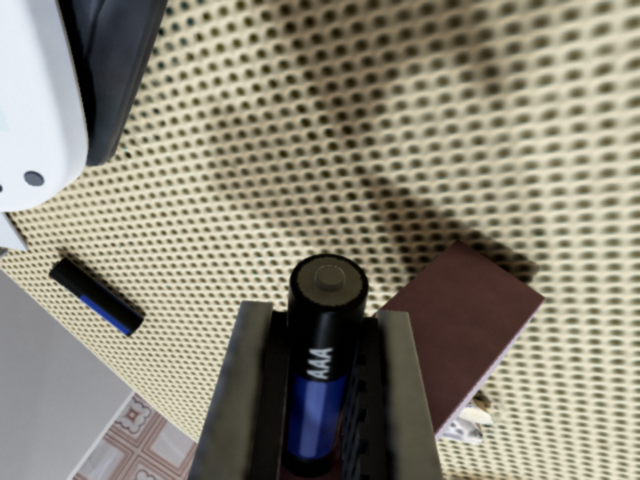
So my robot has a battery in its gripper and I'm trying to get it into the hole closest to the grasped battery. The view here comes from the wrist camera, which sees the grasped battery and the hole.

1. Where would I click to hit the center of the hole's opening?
(308,444)

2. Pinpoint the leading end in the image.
(308,436)

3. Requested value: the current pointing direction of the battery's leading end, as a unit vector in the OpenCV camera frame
[-0.08, 0.72, 0.69]

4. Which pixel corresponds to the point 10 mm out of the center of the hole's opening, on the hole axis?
(315,420)

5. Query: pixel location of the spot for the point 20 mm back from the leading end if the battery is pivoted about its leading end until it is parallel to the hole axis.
(324,382)

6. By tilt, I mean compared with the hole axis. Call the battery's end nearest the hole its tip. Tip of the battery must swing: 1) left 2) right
1

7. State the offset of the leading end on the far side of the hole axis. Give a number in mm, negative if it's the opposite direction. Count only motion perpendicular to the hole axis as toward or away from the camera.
0.1

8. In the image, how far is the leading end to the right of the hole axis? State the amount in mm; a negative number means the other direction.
-0.3

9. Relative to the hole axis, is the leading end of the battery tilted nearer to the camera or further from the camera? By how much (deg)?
1° nearer
